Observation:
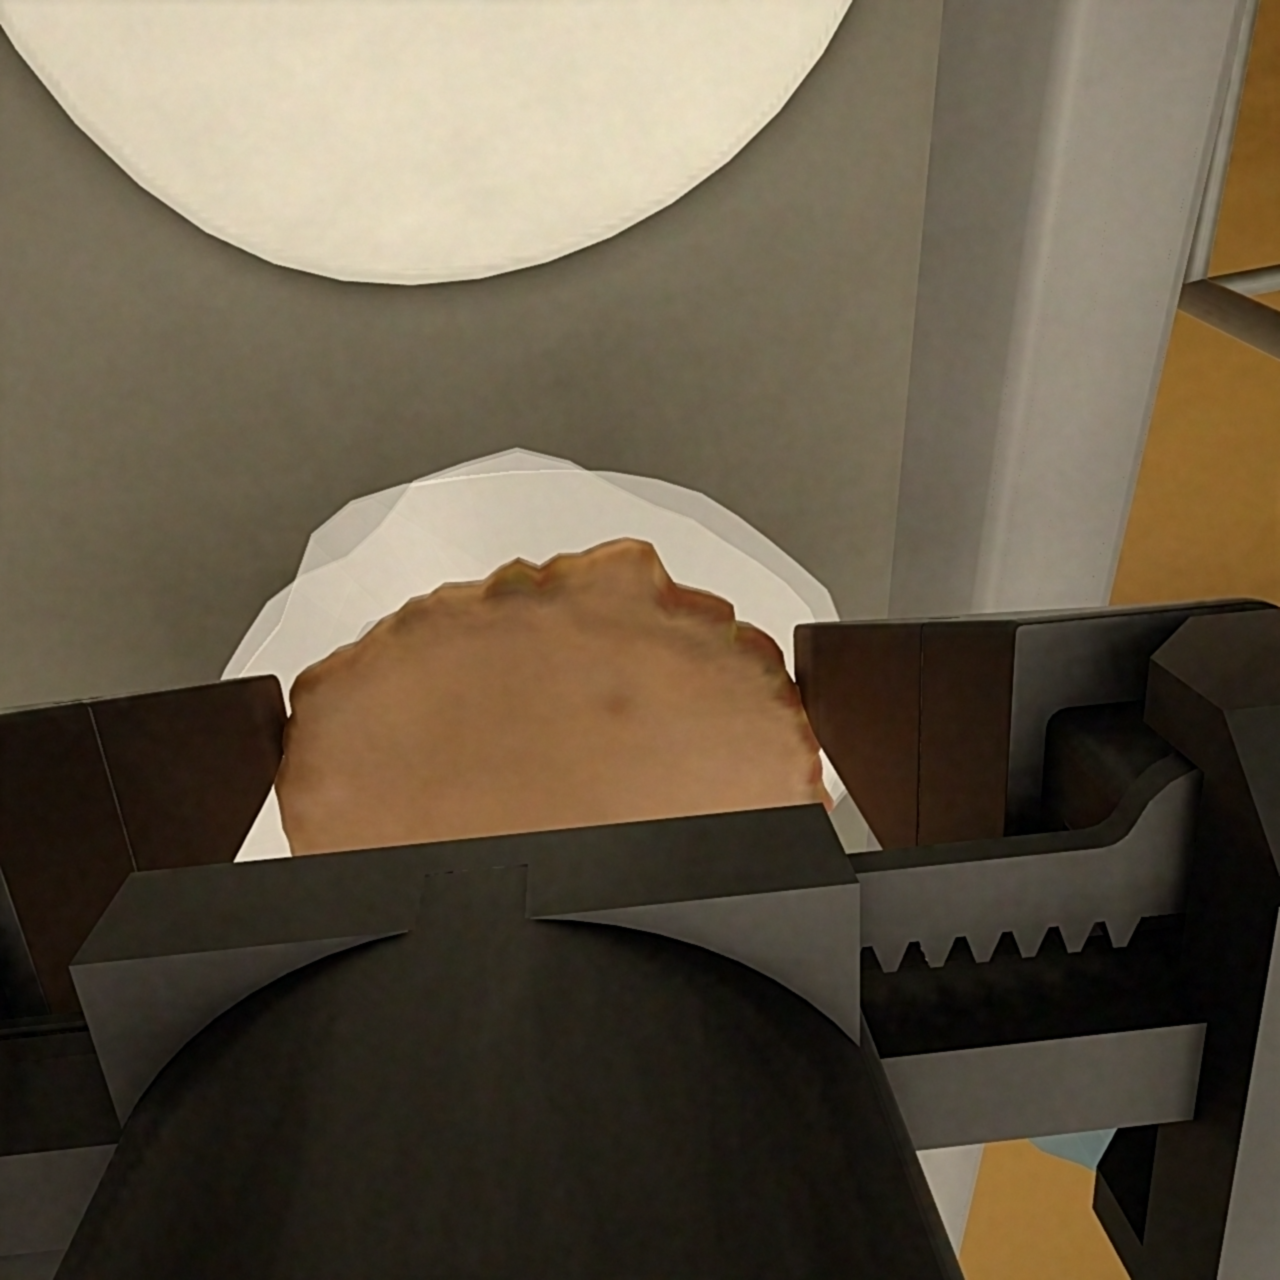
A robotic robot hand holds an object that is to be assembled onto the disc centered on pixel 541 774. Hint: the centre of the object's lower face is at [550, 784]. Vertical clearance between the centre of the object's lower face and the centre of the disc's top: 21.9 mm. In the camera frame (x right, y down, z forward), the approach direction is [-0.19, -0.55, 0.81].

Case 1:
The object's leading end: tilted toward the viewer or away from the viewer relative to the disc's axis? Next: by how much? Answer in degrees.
away, 1°
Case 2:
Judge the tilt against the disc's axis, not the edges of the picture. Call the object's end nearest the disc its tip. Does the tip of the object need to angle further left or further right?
Further left
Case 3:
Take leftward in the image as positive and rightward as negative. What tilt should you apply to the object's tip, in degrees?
6°
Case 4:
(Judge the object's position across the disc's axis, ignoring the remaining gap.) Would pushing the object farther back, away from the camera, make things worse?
No
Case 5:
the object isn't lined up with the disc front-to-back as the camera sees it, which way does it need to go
back, away from the camera
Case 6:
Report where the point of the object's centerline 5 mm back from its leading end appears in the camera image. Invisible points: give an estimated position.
[550, 804]
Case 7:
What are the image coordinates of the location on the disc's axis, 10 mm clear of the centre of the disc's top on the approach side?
[548, 809]
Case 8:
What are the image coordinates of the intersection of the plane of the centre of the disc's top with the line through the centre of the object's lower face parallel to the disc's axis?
[535, 707]
